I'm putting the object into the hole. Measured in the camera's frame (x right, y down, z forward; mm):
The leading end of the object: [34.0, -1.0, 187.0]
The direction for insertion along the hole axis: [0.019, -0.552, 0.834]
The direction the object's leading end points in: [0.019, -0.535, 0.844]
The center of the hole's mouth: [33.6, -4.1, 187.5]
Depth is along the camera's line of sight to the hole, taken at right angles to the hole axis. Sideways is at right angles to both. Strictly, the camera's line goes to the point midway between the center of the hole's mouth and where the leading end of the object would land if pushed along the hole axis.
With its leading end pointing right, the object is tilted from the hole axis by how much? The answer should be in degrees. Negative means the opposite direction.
-0.3

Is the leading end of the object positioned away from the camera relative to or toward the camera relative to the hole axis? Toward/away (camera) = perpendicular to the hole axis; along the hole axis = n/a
Away

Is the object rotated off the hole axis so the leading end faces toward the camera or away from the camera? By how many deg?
1.1° away
